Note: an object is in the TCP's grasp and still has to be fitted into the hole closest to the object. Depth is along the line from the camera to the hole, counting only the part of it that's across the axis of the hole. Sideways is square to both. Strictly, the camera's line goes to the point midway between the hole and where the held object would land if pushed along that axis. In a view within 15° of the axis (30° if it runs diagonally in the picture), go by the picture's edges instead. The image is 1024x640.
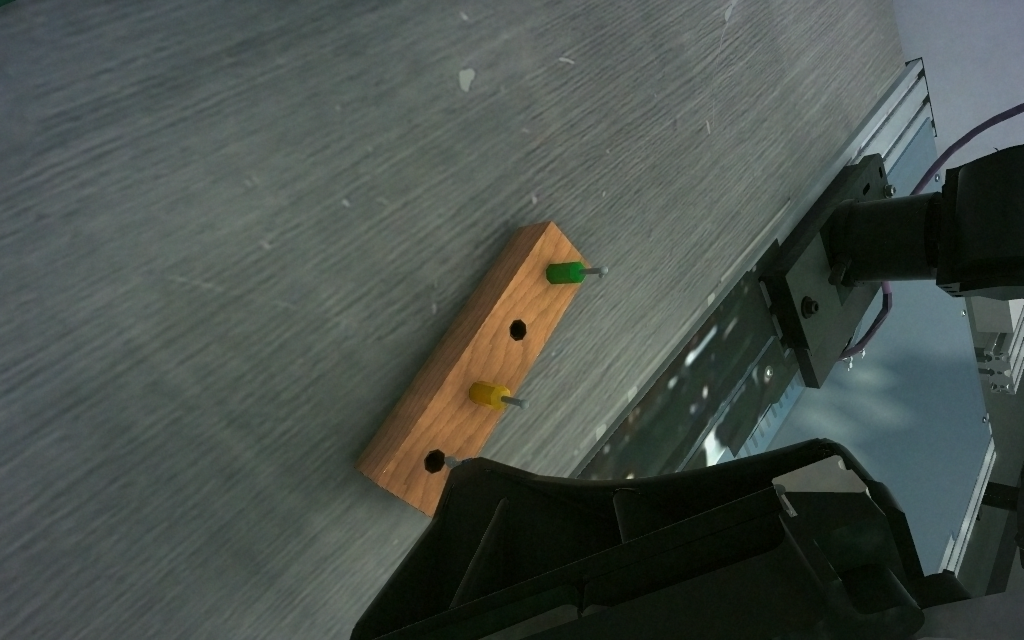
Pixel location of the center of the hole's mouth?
(434, 461)

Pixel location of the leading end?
(445, 458)

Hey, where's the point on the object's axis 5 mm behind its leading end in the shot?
(451, 462)

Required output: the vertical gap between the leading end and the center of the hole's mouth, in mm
5.4

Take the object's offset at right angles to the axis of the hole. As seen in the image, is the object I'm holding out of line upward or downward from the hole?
upward

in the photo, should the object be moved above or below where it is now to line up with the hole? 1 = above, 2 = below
2

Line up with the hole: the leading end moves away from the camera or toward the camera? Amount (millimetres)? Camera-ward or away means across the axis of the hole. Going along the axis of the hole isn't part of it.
0.5 mm toward

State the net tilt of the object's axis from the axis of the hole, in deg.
1
